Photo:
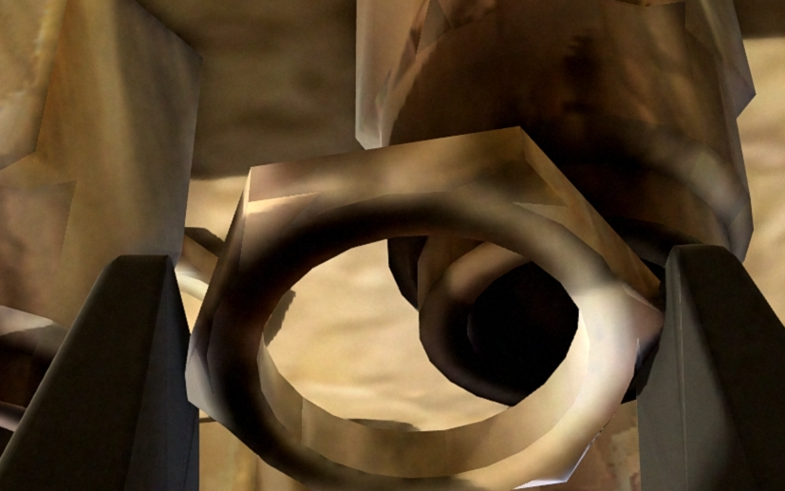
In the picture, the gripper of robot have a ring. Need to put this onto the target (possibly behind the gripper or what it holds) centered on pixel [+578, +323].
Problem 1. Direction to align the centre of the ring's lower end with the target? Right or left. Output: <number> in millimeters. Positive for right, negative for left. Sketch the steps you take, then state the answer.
Leading end at x=421, y=320, target at x=578, y=323
Gap along the axis ≈ 4.1 mm
Pushed straight on, it lands at x=420, y=267
Its miss has a component of 153.1 px left
Scale that way ≈ 15.65 px/mm
Offset = 153.1 / 15.65 = 9.8 mm
So: +9.8
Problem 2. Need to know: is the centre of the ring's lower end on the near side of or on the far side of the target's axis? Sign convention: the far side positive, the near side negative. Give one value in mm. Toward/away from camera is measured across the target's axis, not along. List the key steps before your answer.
Leading end at x=421, y=320, target at x=578, y=323
Gap along the axis ≈ 4.1 mm
Pushed straight on, it lands at x=420, y=267
Its miss has a component of 67.2 px to the near side
Scale that way ≈ 9.66 px/mm
Offset = 67.2 / 9.66 = 7.0 mm
So: -7.0
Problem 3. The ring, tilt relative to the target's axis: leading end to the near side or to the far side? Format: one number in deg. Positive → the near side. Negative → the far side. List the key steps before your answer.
If it were straight, the ring would be seen about 53° from end-on
It's seen about 41° from end-on
Its tail end leans 53 - 41 = 12° to the near side, so its leading end points to the far side
So: -12
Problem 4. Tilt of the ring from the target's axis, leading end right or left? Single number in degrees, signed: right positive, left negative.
-2
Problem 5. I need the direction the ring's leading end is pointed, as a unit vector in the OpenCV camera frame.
[-0.07, -0.67, 0.74]
